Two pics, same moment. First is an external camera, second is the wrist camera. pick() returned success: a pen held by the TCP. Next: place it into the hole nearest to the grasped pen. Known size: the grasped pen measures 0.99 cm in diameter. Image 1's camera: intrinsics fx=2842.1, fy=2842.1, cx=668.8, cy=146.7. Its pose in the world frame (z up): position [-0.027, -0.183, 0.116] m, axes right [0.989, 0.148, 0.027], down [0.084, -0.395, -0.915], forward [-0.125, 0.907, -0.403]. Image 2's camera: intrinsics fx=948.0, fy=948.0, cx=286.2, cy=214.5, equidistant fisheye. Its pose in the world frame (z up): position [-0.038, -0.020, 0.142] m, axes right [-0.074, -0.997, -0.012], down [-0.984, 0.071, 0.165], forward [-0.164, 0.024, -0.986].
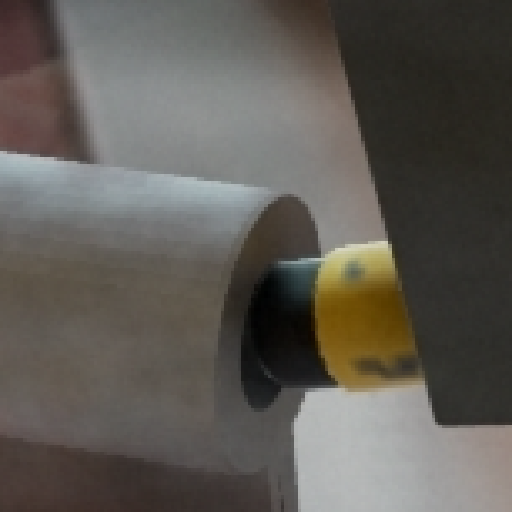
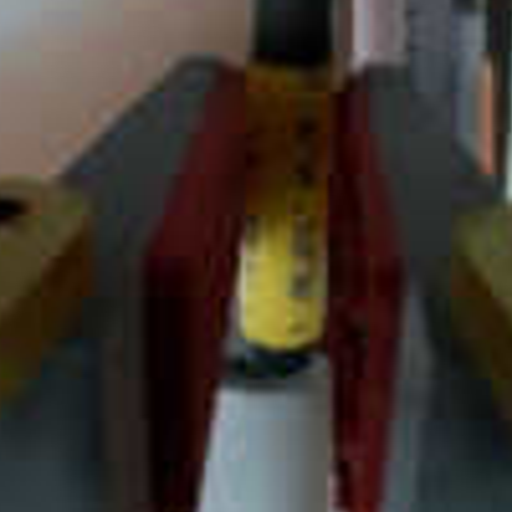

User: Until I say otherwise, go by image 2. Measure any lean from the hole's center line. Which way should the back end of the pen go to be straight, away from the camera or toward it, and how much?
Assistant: Away from the camera, 16.0 degrees.

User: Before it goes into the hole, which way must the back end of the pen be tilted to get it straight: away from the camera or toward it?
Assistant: The back end must be tilted 16.0° away from the camera.

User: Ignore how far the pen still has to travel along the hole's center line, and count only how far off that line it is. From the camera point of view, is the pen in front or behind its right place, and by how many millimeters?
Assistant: In front, 2 mm
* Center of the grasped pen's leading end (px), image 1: [275, 329]
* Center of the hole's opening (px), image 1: [270, 334]
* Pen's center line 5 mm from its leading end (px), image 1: [340, 321]
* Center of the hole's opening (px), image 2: [262, 367]
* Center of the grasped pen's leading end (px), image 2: [280, 362]
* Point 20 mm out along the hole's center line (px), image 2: [267, 217]
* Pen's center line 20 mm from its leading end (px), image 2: [285, 223]
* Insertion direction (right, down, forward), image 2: [-0.04, 0.99, 0.17]
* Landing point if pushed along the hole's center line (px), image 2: [279, 372]
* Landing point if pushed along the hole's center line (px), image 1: [257, 326]
